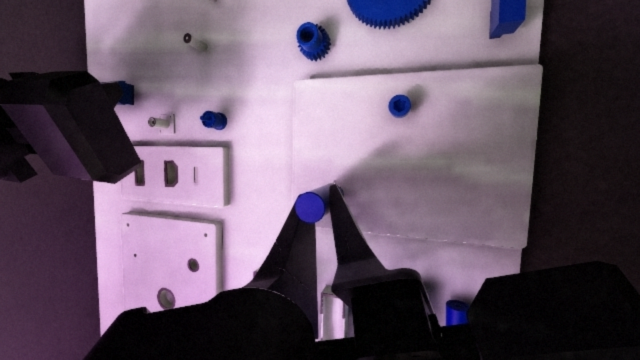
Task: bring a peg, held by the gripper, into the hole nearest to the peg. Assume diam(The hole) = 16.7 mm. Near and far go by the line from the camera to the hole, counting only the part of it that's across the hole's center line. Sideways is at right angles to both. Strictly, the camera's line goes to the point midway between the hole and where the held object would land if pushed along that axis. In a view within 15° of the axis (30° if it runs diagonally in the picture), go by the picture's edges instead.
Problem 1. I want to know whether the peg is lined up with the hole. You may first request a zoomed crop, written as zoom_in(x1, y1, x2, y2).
zoom_in(280, 150, 380, 250)
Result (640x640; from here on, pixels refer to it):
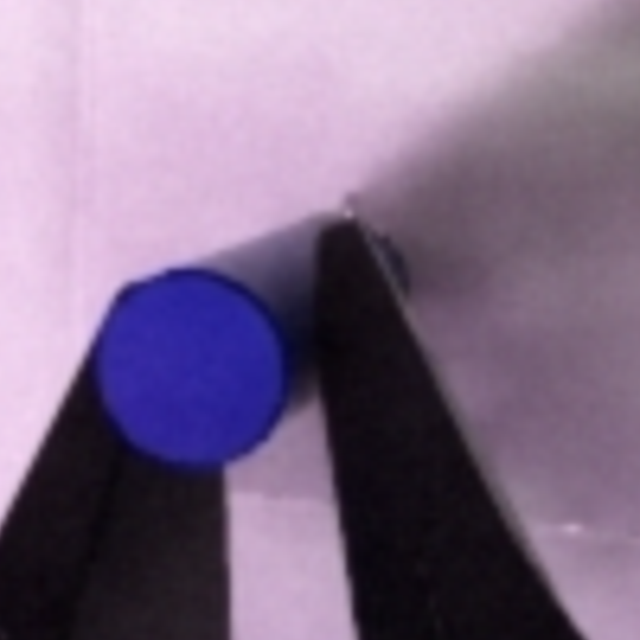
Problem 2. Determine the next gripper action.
Swing the peg's rear end 2° away from the camera, pivoting on its leading end. Move the peg 2 mm away from the camera. Then guide it straight in.
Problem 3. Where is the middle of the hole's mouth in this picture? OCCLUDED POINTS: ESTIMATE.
[334, 288]
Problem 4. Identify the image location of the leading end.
[331, 289]
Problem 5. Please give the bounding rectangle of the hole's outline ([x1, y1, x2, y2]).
[262, 212, 408, 363]
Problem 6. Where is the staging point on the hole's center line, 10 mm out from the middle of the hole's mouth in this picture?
[309, 301]
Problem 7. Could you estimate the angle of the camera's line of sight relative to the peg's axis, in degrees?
15°
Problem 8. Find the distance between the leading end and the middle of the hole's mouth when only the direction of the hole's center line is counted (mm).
8 mm
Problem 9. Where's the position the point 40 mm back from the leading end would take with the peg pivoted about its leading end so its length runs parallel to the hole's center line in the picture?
[206, 351]
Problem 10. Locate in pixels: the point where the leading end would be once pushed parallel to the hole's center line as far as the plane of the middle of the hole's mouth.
[352, 279]
